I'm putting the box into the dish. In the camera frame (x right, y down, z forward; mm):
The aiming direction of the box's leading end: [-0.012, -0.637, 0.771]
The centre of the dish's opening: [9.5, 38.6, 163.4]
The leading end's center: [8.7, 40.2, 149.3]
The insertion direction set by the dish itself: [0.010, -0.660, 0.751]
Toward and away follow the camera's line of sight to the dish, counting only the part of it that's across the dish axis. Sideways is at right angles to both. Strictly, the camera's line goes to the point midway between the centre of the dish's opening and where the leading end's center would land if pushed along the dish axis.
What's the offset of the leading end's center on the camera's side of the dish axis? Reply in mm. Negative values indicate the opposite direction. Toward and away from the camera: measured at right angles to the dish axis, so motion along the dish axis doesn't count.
8.1
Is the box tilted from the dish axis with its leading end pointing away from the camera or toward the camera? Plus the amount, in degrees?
Away, 2 degrees
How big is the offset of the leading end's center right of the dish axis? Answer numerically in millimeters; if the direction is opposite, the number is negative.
-0.2
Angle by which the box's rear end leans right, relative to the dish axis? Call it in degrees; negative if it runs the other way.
1
